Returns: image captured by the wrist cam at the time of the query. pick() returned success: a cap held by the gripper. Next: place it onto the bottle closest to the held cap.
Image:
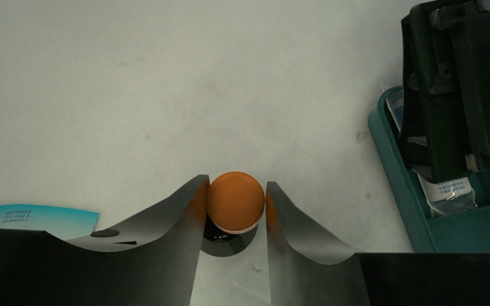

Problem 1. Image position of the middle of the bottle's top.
(218, 213)
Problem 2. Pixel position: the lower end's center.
(236, 204)
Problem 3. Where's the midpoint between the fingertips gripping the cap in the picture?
(236, 173)
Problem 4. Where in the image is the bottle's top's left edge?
(195, 213)
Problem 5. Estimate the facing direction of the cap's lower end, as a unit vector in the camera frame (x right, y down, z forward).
[0.01, 0.30, 0.95]
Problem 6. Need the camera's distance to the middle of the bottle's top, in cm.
16.4 cm
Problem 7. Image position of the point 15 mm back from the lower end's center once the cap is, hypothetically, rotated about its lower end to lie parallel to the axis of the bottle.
(235, 200)
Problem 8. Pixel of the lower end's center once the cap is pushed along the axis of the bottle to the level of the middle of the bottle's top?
(236, 205)
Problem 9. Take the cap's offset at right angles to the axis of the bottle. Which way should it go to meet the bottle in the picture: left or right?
Left
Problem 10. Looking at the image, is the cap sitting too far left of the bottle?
No
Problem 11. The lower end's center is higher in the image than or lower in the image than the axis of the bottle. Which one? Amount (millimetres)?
Higher, 4 mm
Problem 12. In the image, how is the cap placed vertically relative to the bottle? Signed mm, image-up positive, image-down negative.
+4 mm
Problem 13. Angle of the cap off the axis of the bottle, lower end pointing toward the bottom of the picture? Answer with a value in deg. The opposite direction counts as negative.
0
